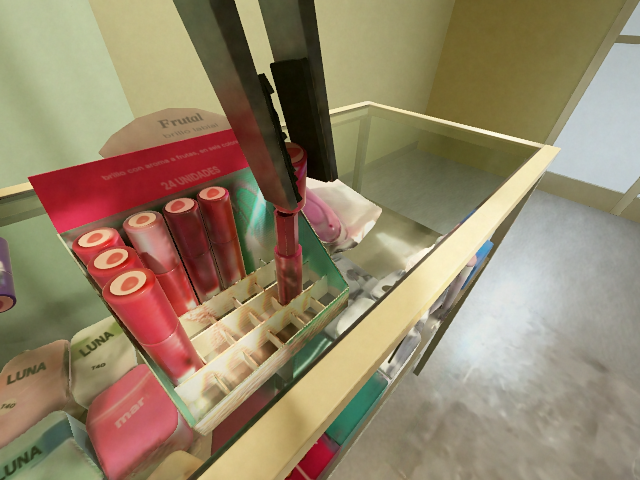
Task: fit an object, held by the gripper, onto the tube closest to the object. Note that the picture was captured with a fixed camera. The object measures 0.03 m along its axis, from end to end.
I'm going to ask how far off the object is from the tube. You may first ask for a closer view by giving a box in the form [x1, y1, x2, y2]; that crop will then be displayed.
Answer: [240, 150, 340, 250]
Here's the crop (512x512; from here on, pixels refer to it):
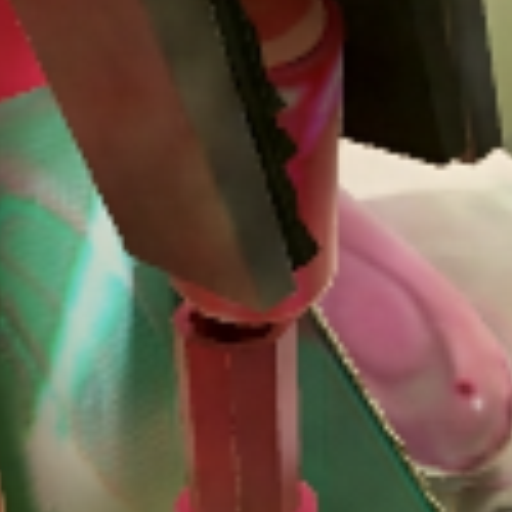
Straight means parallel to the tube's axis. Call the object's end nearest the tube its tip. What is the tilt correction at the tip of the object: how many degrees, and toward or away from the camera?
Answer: 15° toward the camera
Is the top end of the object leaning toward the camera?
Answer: Yes
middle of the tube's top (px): [234, 316]
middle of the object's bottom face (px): [252, 263]
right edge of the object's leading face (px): [336, 260]
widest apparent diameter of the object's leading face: 168 px
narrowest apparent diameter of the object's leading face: 123 px
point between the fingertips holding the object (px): [312, 190]
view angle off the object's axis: 43°
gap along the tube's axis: 0.0069 m
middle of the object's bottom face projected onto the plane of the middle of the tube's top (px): [255, 319]
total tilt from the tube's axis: 15°
